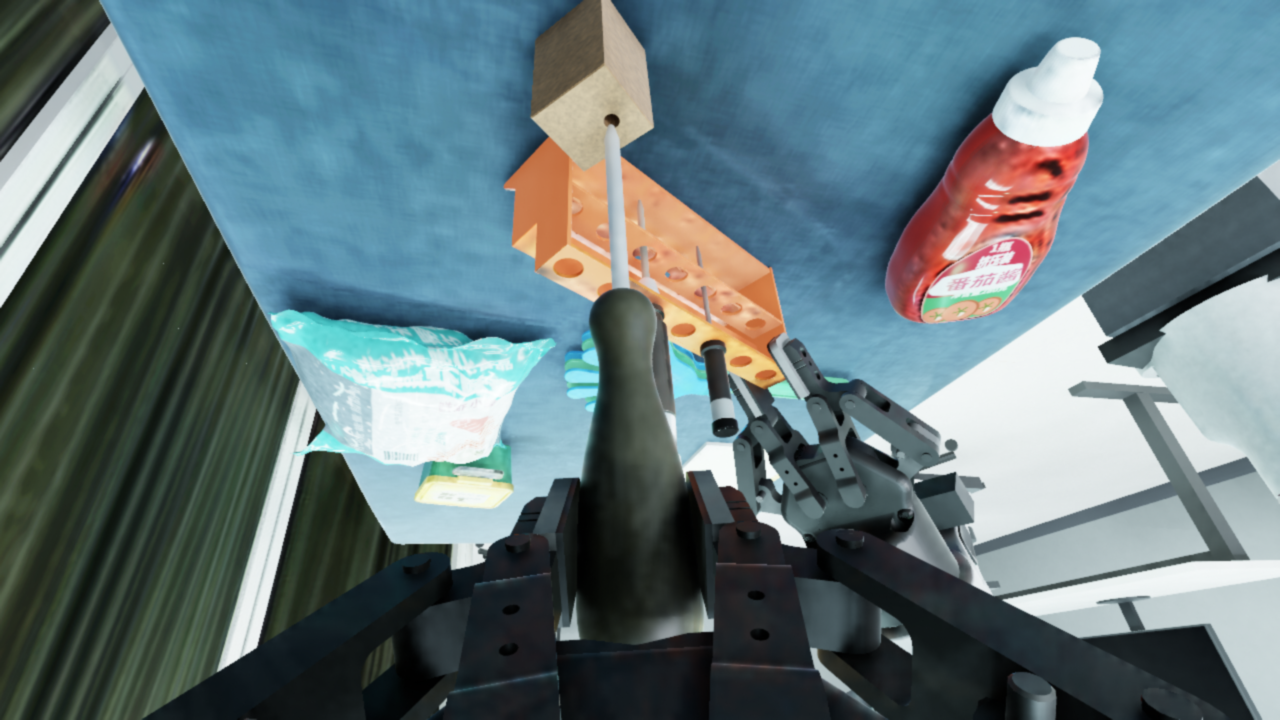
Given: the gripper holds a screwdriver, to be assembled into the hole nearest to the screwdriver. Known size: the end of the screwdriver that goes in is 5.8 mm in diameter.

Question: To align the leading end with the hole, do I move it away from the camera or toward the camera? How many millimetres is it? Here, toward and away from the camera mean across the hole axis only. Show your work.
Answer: Leading end at (611, 127), hole at (611, 121)
Gap along the axis ≈ 4.0 mm
Pushed straight in, it lands at (610, 120)
Its miss has a component of 0.6 px toward the camera
Scale that way ≈ 2.28 px/mm
Offset = 0.6 / 2.28 = 0.3 mm
=> away, 0.3 mm

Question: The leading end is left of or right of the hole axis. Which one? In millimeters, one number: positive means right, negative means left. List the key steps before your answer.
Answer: Leading end at (611, 127), hole at (611, 121)
Gap along the axis ≈ 4.0 mm
Pushed straight in, it lands at (610, 120)
Its miss has a component of 0.9 px left
Scale that way ≈ 2.56 px/mm
Offset = 0.9 / 2.56 = 0.4 mm
=> -0.4

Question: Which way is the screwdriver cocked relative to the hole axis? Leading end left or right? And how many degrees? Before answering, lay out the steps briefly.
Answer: Leading end at (611, 127)
50 mm back along its center line: (617, 228)
If it were straight, that would be at (616, 220)
The difference has a component of 0.7 px right
At about 2.92 px/mm, that's 0.7 / 2.92 = 0.2 mm
Its back end leans asin(0.2 / 50) = 0° that way
=> 0°

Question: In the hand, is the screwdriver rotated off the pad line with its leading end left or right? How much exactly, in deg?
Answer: left, 1°

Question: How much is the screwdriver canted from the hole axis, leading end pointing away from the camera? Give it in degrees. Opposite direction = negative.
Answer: -5

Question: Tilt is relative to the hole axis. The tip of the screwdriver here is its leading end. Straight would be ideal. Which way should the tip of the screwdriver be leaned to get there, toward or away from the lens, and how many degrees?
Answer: Away from the lens, 5°
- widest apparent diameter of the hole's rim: 16 px
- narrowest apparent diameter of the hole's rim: 14 px
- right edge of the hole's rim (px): (619, 120)
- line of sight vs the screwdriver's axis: 40°
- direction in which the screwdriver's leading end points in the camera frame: [-0.07, -0.89, 0.45]
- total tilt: 5°
